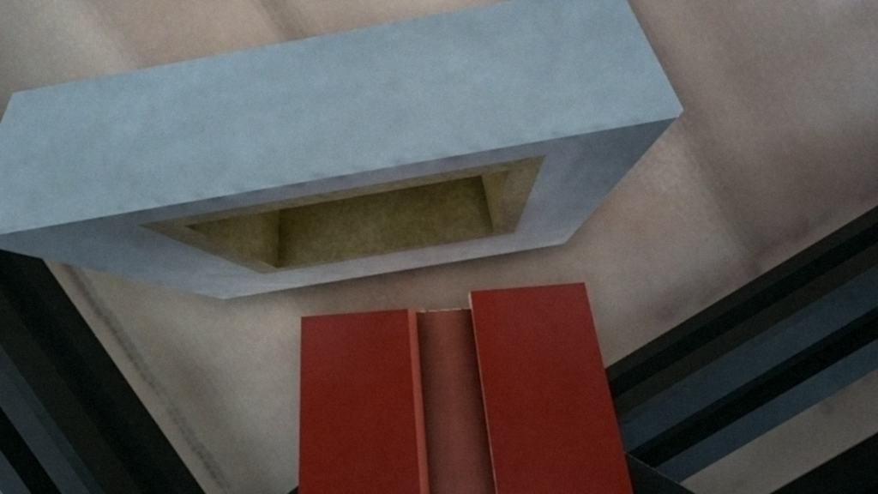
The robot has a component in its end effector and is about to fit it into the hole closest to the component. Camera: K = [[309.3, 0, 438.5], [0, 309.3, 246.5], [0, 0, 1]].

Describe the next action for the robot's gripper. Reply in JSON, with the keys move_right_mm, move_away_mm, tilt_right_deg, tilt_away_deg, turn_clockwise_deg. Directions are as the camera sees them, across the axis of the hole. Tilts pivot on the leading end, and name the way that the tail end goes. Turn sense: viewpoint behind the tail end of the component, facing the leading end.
{"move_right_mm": -11.3, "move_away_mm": -1.5, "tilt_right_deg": 2, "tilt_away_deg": -9, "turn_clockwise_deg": 1}

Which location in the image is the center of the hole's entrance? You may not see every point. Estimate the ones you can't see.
(368, 229)

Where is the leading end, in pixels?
(443, 296)

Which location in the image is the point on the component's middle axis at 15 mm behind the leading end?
(452, 391)

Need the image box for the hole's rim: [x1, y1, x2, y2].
[183, 170, 509, 268]

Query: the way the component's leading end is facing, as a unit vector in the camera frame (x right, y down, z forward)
[-0.10, -0.98, 0.19]

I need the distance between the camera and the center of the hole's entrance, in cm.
5.5 cm

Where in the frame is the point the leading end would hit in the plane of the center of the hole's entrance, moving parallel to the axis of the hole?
(432, 226)
